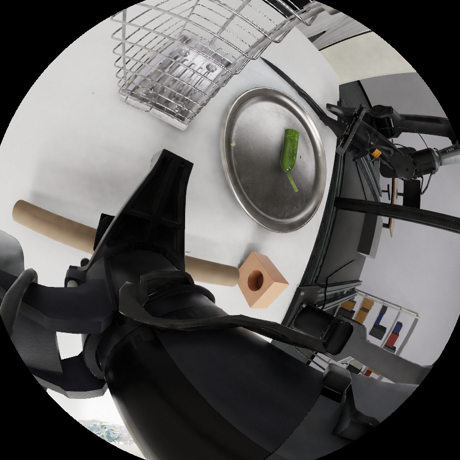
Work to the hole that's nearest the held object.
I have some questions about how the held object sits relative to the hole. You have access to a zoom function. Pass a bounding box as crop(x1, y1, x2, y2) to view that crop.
crop(180, 210, 280, 310)
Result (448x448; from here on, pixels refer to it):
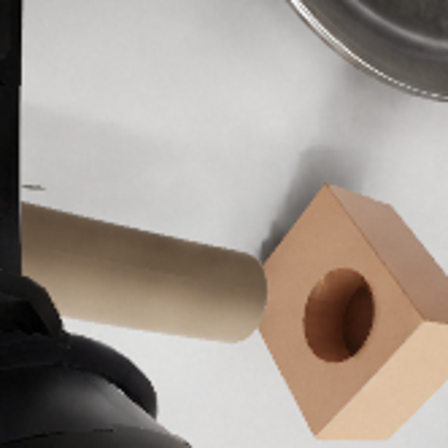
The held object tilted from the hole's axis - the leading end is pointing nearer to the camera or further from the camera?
nearer
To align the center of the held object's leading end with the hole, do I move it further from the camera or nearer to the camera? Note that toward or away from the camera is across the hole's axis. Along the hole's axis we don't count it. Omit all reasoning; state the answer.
nearer
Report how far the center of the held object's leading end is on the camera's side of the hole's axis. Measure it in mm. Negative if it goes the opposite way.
-3
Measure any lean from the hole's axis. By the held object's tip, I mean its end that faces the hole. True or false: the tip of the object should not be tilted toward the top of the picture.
True
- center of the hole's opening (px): (337, 315)
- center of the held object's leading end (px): (244, 299)
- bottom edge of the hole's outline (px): (327, 362)
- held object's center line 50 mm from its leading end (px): (76, 267)
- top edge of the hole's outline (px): (346, 267)
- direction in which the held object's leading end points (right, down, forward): [0.84, 0.28, 0.47]
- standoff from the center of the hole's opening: 33 mm
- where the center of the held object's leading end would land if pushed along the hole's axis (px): (329, 315)
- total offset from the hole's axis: 4 mm
